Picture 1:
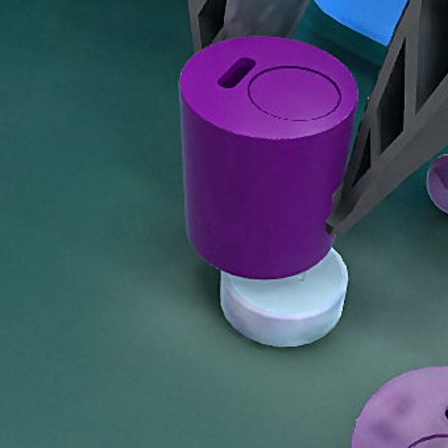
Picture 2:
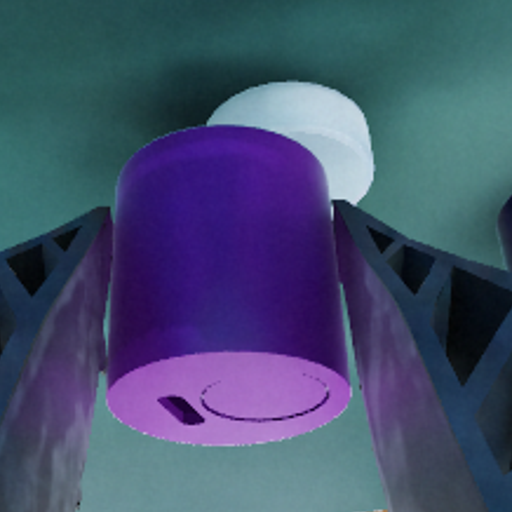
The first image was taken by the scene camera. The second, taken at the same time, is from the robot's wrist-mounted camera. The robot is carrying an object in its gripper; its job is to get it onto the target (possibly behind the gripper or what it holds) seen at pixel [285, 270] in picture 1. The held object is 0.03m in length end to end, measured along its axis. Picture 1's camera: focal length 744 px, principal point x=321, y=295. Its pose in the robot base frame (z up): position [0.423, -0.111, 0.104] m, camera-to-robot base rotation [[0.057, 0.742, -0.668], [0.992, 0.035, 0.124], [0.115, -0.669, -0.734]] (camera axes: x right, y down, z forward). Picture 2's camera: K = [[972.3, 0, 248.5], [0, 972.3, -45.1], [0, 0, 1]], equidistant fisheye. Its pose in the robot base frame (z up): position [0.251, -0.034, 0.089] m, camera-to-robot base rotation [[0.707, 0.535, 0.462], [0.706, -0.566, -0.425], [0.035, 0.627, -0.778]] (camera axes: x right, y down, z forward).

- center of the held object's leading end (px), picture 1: x=261, y=225
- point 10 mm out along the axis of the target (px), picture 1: x=290, y=229
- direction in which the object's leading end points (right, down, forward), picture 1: [-0.10, 0.65, 0.75]
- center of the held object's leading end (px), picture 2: x=222, y=190
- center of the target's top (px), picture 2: x=289, y=182
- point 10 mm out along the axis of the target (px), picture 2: x=294, y=243
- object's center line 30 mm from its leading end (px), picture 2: x=229, y=403
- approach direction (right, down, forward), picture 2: [-0.03, -0.63, 0.78]
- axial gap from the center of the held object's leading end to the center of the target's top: 0.003 m
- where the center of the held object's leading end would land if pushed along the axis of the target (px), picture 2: x=222, y=171
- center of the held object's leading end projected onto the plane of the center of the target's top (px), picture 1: x=260, y=237
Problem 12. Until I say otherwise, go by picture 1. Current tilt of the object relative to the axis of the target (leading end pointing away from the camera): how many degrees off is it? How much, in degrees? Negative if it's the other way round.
1
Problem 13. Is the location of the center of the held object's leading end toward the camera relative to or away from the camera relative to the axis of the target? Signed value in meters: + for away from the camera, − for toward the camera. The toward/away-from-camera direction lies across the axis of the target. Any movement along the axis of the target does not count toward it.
0.008
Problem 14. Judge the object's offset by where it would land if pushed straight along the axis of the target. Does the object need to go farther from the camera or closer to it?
Closer to the camera, by 8 mm.
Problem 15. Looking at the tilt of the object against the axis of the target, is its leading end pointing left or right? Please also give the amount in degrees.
right, 1°
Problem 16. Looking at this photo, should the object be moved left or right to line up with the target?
It should be moved right.
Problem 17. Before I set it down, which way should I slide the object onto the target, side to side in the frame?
Right
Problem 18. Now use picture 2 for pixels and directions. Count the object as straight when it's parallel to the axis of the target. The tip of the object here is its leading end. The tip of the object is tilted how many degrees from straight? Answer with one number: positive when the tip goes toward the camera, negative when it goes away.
+2°
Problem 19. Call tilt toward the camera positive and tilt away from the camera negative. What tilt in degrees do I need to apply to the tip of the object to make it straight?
-2°
